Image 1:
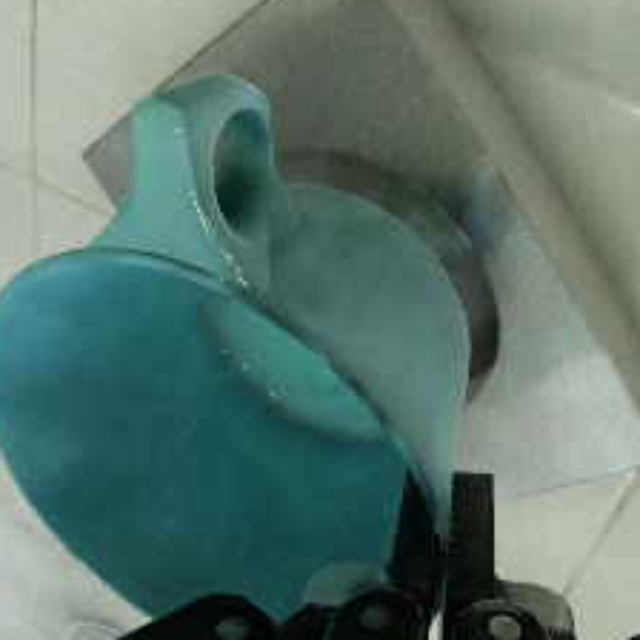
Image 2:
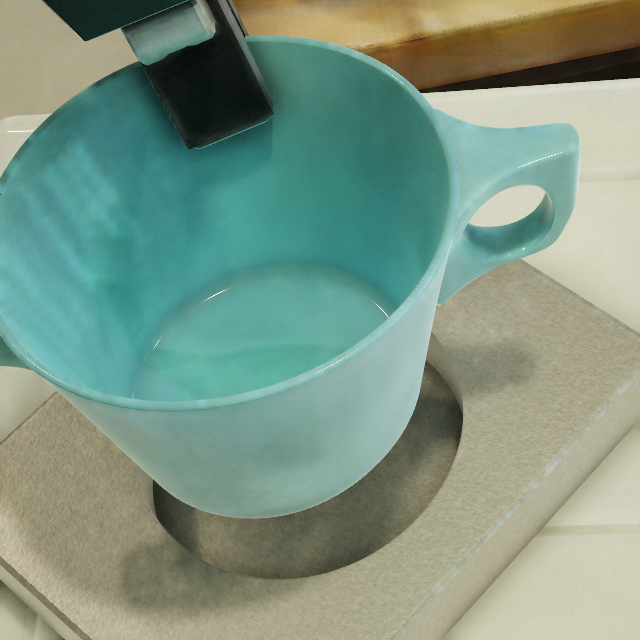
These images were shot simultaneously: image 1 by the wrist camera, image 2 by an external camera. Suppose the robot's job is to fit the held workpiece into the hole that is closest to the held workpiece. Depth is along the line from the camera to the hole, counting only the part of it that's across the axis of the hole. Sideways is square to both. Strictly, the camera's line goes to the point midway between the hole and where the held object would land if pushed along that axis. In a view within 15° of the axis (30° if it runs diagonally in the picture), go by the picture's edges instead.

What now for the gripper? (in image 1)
Tilt the held workpiece's tail end 3.2° left and 2.4° away from the camera, pivoting on its leading end. Move the held workpiece 3.4 mm away from the camera. Then guide it straight in.
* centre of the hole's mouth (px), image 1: [347, 298]
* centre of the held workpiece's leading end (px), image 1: [330, 315]
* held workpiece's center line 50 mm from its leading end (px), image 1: [224, 451]
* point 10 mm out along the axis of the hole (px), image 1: [328, 319]
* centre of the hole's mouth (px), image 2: [299, 424]
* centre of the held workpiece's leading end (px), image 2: [277, 393]
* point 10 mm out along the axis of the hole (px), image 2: [292, 402]
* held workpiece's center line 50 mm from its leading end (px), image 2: [235, 252]
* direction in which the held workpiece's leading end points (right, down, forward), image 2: [0.15, 0.61, 0.78]
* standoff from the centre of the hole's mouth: 12.3 mm
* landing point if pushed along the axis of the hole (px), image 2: [285, 420]
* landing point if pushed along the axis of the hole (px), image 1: [353, 290]
